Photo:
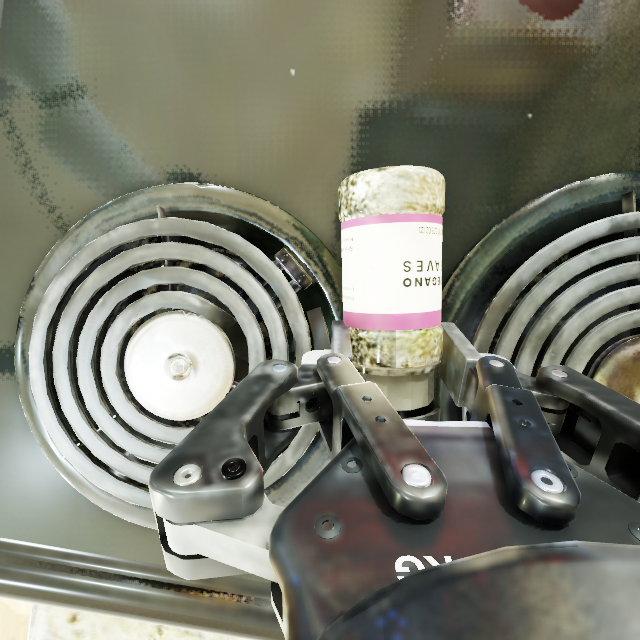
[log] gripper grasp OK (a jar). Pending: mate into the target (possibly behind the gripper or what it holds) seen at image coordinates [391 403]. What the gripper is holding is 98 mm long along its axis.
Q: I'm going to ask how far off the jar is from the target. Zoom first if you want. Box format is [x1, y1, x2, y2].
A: [200, 90, 580, 470]
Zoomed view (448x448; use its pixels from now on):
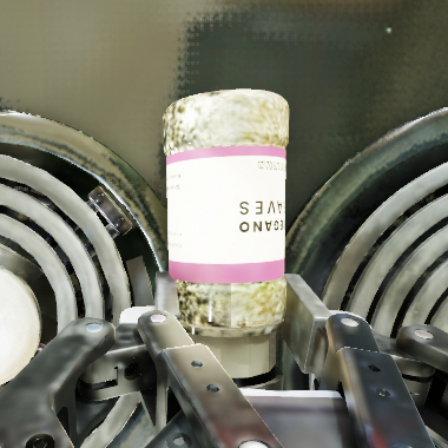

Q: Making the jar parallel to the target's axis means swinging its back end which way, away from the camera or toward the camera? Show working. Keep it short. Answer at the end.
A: If it were straight, the jar would be seen about 74° from end-on
It's seen about 71° from end-on
Its back end leans 74 - 71 = 3° toward the camera, so its leading end points away from the camera
Final answer: Away

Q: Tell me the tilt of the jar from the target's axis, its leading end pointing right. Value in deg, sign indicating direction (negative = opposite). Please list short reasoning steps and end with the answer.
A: Leading end at [225, 360]
50 mm back along its center line: [225, 235]
If it were straight, that would be at [222, 235]
The difference has a component of 2.2 px right
At about 2.62 px/mm, that's 2.2 / 2.62 = 0.8 mm
Its back end leans asin(0.8 / 50) = 1° that way, so its leading end points left
Final answer: -1
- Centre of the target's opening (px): [225, 370]
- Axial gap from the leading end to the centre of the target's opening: 4.0 mm
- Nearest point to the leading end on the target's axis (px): [225, 360]
